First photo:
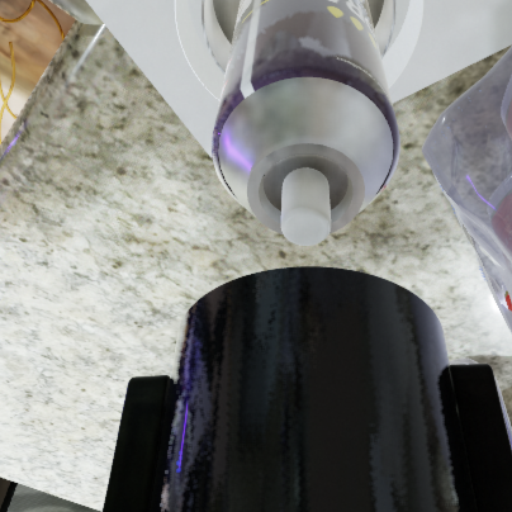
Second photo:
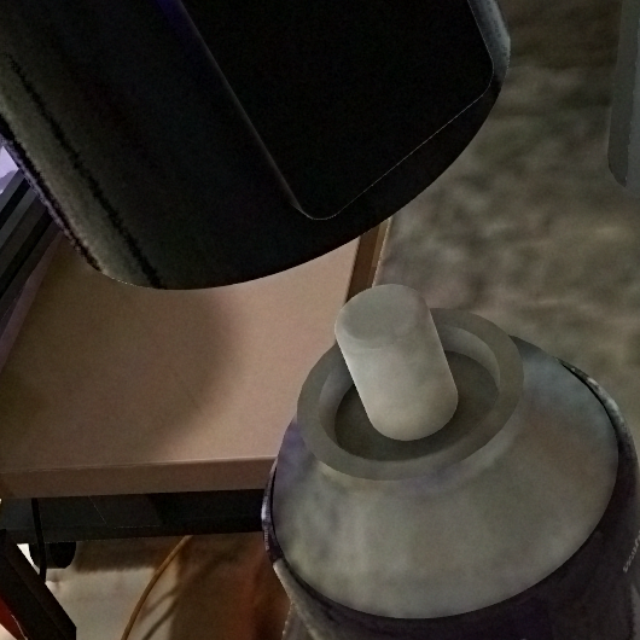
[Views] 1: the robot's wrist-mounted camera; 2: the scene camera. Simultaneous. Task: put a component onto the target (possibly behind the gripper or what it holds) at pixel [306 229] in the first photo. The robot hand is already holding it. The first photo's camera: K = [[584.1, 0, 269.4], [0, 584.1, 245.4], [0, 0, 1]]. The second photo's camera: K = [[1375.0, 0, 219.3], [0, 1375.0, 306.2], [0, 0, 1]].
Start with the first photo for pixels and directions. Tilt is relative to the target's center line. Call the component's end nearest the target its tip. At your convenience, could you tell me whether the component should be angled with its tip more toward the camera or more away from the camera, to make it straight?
Away

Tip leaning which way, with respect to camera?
Toward the camera.

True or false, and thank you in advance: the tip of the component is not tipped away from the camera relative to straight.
True

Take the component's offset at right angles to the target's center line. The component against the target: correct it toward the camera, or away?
toward the camera

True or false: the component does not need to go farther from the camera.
True
